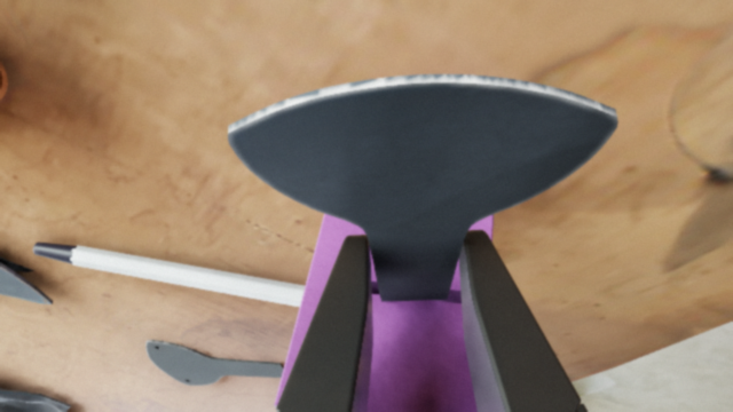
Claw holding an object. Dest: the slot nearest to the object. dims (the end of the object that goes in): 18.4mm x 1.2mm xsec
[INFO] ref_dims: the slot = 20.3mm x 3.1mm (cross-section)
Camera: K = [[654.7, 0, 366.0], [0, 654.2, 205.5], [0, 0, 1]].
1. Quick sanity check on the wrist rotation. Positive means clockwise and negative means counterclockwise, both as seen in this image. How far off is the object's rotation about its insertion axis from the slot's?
-9°
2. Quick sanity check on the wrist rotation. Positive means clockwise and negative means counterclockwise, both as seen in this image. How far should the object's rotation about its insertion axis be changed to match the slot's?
9°
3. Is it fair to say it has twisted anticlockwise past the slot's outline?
Yes
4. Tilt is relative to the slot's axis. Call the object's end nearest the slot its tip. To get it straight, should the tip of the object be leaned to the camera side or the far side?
Lean it 12° to the camera side.
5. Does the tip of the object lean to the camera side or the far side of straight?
It leans to the far side, by 12°.
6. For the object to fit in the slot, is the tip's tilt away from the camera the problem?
Yes
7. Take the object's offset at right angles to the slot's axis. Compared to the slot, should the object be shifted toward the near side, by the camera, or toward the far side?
Toward the far side, 2 mm.
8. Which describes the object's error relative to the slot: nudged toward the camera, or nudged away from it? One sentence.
It's nudged toward the camera.
